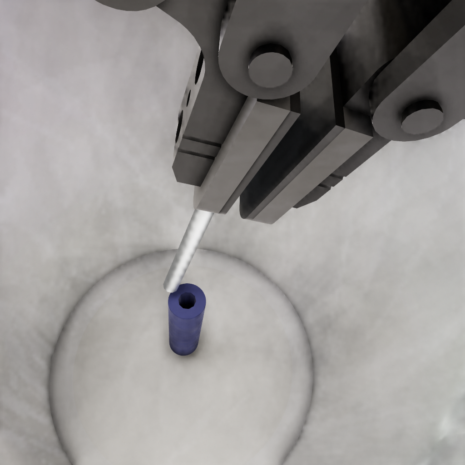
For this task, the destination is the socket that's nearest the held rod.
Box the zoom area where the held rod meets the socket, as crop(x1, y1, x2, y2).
crop(120, 240, 220, 340)
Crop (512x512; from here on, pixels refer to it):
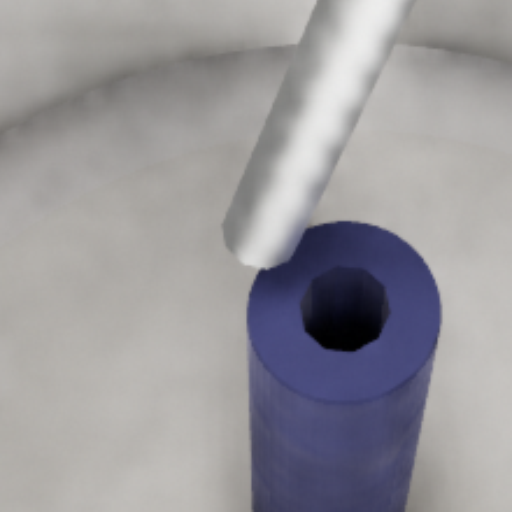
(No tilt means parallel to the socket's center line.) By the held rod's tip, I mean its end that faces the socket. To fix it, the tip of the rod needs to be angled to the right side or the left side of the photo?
It needs to be angled to the right side.
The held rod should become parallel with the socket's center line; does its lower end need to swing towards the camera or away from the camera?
away
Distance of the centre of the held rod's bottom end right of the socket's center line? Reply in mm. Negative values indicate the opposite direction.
-6.3
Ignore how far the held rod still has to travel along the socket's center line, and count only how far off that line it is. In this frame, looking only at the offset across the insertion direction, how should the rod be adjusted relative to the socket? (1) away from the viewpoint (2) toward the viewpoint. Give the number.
2
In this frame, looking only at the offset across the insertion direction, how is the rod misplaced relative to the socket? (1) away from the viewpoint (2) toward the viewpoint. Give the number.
1
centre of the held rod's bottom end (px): (260, 233)
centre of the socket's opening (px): (345, 308)
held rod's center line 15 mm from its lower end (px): (314, 114)
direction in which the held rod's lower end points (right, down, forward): [-0.35, 0.63, 0.69]
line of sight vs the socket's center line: 22°
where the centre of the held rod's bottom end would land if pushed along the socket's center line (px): (260, 250)
